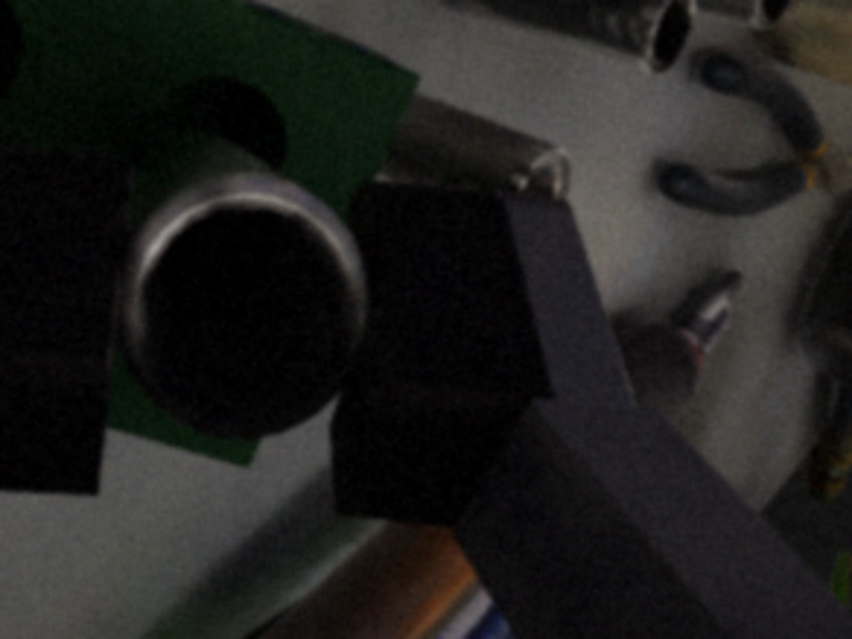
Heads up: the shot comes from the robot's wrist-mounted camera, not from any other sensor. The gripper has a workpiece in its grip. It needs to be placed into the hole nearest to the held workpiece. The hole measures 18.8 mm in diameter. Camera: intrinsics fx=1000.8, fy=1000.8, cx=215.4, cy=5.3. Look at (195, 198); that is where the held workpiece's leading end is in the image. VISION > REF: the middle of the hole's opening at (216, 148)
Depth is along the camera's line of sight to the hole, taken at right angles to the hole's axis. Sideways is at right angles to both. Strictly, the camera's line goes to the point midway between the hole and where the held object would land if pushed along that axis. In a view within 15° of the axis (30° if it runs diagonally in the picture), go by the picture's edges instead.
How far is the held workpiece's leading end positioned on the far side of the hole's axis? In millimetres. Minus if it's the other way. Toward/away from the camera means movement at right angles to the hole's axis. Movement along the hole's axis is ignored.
3.2
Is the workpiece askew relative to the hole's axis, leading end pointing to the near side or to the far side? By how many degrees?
Far side, 15°
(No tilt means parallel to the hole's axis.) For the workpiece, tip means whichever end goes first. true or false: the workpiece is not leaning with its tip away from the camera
false
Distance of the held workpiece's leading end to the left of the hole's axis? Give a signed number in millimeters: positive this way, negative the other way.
5.5
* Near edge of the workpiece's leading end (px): (160, 141)
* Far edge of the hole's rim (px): (251, 207)
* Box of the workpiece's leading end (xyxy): [128, 131, 261, 266]
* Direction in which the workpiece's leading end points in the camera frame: [-0.07, 0.08, 0.99]
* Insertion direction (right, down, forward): [-0.20, -0.14, 0.97]
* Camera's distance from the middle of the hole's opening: 13.0 cm
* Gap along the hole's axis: 2.6 mm
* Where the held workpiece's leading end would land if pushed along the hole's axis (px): (191, 191)
